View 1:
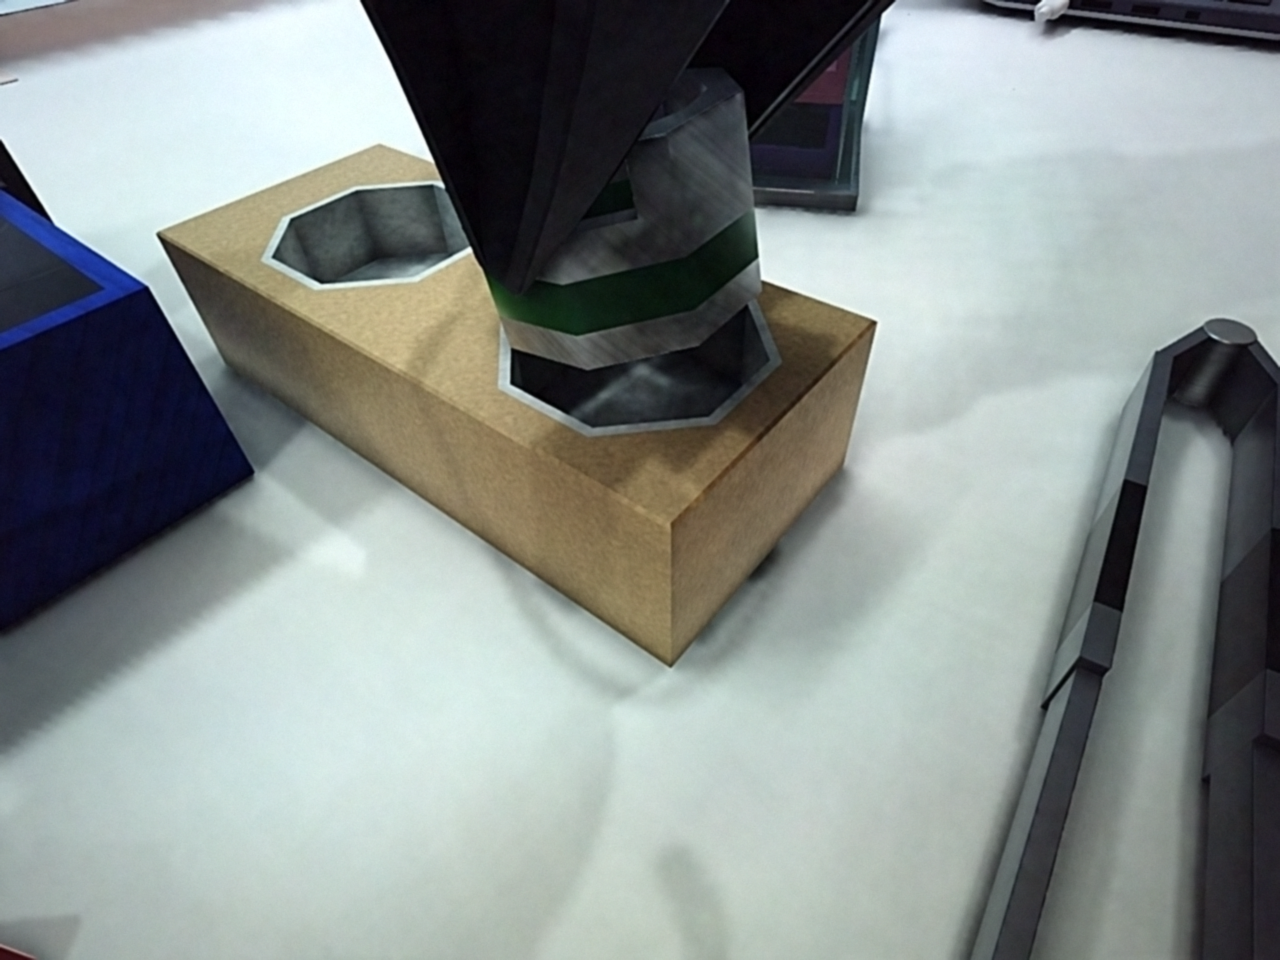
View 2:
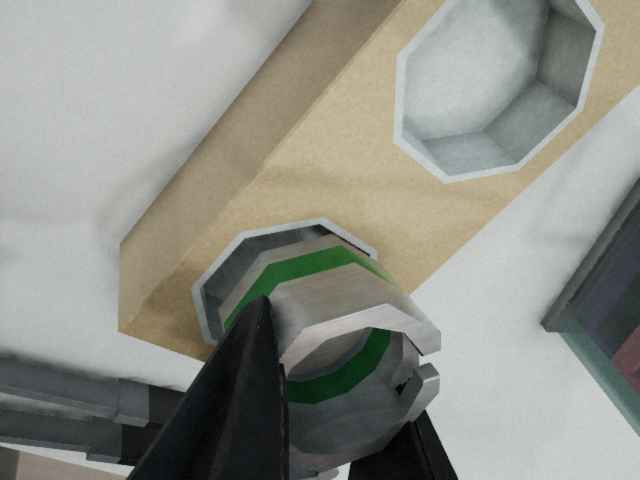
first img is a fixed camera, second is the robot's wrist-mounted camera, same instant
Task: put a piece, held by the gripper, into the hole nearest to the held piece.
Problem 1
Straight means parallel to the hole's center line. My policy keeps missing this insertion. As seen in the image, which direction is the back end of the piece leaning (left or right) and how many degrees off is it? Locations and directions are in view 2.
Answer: Right, 7.4 degrees
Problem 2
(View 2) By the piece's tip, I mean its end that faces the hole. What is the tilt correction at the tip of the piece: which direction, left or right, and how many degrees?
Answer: Right, 7.4°
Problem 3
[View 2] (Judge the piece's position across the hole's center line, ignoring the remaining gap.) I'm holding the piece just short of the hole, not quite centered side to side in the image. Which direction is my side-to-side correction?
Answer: Leftward.
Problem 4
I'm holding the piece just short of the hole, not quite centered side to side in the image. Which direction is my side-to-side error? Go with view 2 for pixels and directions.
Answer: Rightward.
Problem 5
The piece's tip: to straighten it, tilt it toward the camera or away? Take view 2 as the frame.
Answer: Toward, by 7.6°.
